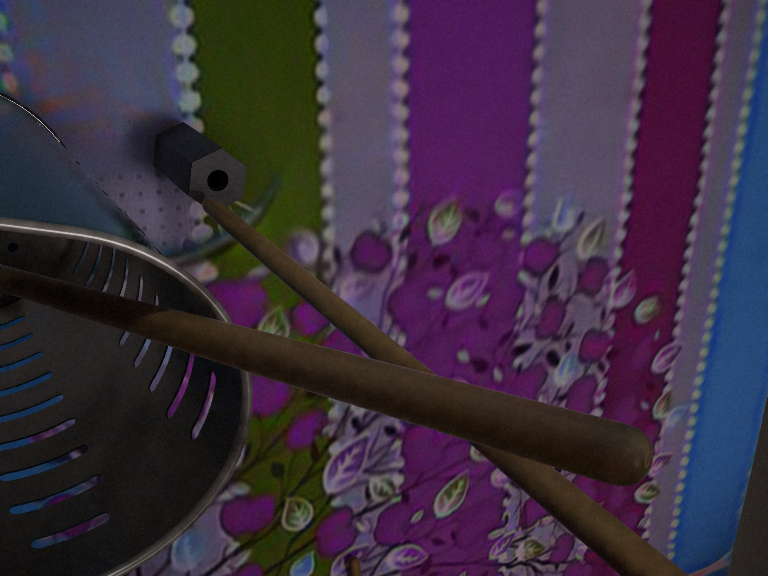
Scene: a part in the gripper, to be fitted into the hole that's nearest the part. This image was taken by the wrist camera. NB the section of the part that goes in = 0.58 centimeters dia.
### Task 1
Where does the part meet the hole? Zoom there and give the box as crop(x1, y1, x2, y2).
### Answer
crop(130, 140, 240, 250)
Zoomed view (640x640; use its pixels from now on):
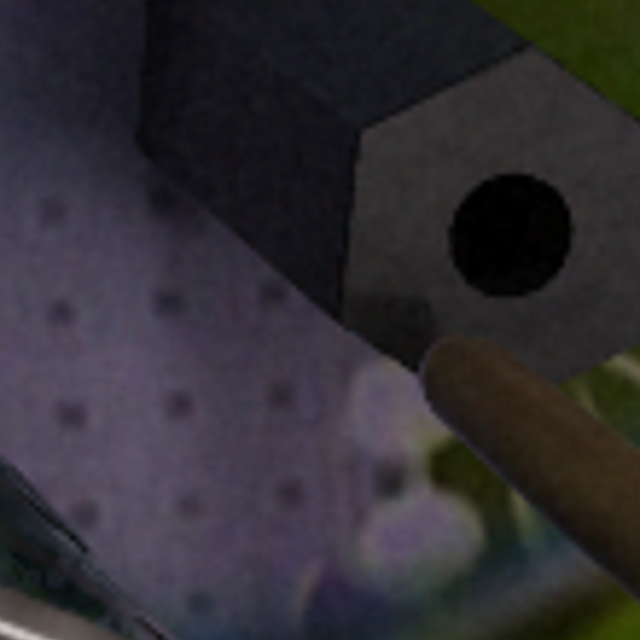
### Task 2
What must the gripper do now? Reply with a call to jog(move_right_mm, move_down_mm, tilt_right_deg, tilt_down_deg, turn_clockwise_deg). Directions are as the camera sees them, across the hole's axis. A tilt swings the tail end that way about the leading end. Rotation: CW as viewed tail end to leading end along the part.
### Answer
jog(5.3, -4.8, -6, -6, 0)
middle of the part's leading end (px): [448, 364]
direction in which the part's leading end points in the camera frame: [-0.58, -0.43, 0.70]
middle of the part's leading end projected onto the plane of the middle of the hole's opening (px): [420, 340]
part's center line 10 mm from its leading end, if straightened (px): [514, 420]
